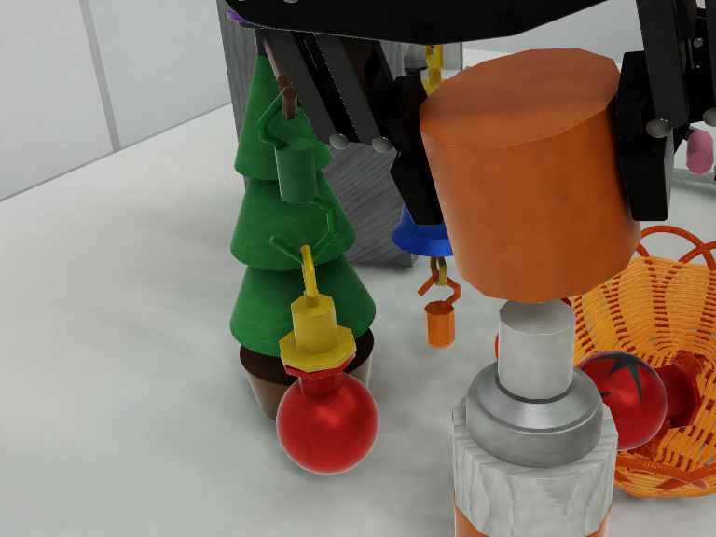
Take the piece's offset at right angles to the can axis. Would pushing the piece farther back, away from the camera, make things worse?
Yes
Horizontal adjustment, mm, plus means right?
-1.3 mm
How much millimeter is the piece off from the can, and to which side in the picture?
1.3 mm to the right
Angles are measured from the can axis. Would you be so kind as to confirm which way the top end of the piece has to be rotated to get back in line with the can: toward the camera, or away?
Away
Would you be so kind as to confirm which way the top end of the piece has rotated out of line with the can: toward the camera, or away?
Toward
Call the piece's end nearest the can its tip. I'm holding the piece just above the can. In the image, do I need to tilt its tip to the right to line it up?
No
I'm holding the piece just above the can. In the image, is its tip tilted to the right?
Yes
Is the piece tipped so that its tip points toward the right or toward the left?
Its tip points toward the right.
